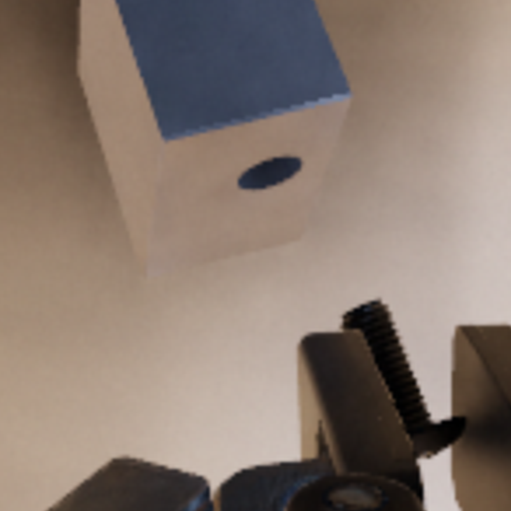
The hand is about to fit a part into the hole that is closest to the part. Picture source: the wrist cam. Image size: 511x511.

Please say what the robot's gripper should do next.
Tilt the part's rear end 9 degrees towards the camera, pivoting on its leading end. Shift the part 4 mm left and 2 mm away from the camera. Then guide it straight in.
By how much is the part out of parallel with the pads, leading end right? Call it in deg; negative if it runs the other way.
-15
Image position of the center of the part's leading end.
(360, 306)
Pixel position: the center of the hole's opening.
(270, 173)
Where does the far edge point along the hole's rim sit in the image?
(275, 185)
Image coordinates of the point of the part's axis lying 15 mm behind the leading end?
(407, 430)
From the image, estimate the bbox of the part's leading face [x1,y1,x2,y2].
[335, 297, 385, 316]
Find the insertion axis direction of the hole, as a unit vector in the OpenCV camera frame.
[-0.26, -0.85, 0.45]
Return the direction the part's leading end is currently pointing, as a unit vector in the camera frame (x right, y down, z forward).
[-0.30, -0.90, 0.31]
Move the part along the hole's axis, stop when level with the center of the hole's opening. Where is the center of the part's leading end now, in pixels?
(301, 154)
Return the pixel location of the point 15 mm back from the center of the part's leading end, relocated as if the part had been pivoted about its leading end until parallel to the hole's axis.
(407, 427)
